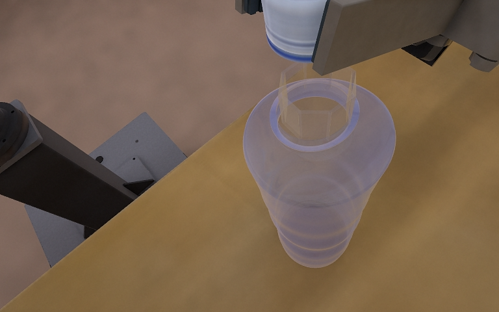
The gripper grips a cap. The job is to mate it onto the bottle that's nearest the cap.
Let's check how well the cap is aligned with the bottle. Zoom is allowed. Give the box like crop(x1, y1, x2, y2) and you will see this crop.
crop(220, 0, 410, 190)
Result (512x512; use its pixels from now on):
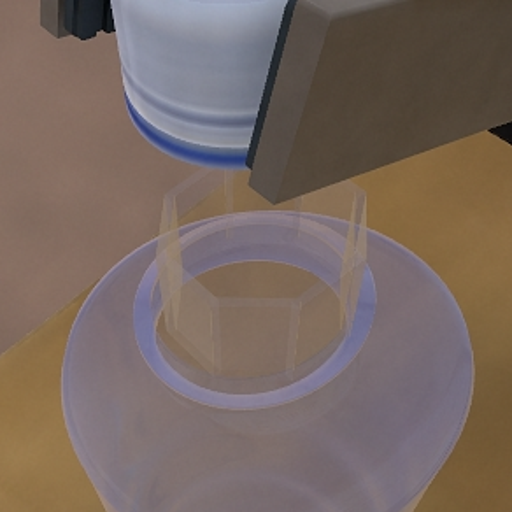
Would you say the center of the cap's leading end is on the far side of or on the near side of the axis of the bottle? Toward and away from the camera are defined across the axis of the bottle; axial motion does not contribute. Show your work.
Lower end at [249, 77], bottle at [261, 225]
Gap along the axis ≈ 6.9 mm
Pushed straight on, it lands at [249, 118]
Its miss has a component of 106.6 px to the far side
Scale that way ≈ 5.42 px/mm
Offset = 106.6 / 5.42 = 19.7 mm
Final answer: far side
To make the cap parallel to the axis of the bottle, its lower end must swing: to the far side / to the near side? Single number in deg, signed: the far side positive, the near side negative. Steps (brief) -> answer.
Lower end at [249, 77]
10 mm back along its center line: [249, 10]
If it were straight, that would be at [250, 9]
The difference has a component of 0.5 px to the near side
At about 5.25 px/mm, that's 0.5 / 5.25 = 0.1 mm
Its back end leans asin(0.1 / 10) = 1° that way, so its lower end points to the far side
Final answer: -1
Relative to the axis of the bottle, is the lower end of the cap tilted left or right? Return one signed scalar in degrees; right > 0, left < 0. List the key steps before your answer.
Lower end at [249, 77]
10 mm back along its center line: [249, 10]
If it were straight, that would be at [250, 9]
The difference has a component of 1.0 px left
At about 8.3 px/mm, that's 1.0 / 8.3 = 0.1 mm
Its back end leans asin(0.1 / 10) = 1° that way, so its lower end points right
Final answer: 1
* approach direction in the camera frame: [0.18, 0.46, 0.87]
